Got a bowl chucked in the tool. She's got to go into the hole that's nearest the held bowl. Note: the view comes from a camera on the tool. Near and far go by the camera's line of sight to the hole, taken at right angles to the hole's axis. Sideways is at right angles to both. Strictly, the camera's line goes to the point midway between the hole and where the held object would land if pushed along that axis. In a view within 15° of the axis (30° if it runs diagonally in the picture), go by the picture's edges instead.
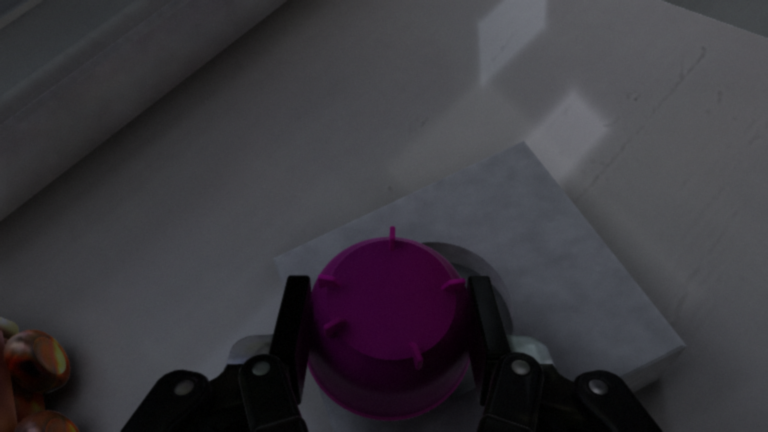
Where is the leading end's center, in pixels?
[387, 332]

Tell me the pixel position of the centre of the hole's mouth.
[427, 315]

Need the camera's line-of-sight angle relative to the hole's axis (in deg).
22 degrees

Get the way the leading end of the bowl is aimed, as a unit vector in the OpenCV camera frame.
[-0.03, 0.54, 0.84]

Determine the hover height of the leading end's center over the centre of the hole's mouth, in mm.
13.6 mm

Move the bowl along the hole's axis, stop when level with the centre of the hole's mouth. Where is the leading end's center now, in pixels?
[394, 345]

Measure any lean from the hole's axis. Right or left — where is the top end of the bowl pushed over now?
It is pushed over to the right.

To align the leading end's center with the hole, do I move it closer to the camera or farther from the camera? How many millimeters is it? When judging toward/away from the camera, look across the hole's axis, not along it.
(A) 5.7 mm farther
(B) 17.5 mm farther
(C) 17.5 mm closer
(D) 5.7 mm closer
A

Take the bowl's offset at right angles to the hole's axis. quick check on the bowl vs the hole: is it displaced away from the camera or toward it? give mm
toward the camera, 5.7 mm
